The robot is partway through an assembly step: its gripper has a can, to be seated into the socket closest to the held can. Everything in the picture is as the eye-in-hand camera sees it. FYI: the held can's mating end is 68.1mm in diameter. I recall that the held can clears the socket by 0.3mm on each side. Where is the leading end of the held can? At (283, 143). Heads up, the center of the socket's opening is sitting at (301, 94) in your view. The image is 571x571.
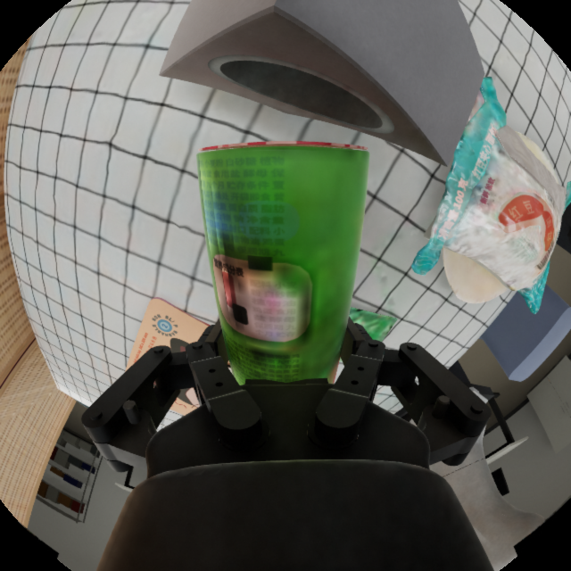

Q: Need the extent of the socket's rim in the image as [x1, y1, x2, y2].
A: [220, 60, 382, 128]
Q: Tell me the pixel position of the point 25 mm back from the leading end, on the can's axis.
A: (283, 202)
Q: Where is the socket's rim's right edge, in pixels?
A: (376, 128)
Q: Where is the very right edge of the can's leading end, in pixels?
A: (364, 147)
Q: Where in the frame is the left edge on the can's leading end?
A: (201, 149)
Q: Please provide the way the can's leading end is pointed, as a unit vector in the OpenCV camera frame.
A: [-0.01, -0.85, -0.53]
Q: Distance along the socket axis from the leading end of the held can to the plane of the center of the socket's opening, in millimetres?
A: 22.8 mm
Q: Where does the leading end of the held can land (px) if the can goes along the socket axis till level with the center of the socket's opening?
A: (303, 93)
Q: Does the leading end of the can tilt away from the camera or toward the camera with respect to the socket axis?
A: Away
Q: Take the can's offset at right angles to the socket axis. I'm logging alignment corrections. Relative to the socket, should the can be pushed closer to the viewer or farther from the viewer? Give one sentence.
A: It should be pushed farther from the viewer.
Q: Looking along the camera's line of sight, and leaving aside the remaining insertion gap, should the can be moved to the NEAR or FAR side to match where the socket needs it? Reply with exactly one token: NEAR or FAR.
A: FAR
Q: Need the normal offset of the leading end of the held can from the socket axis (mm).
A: 4.6
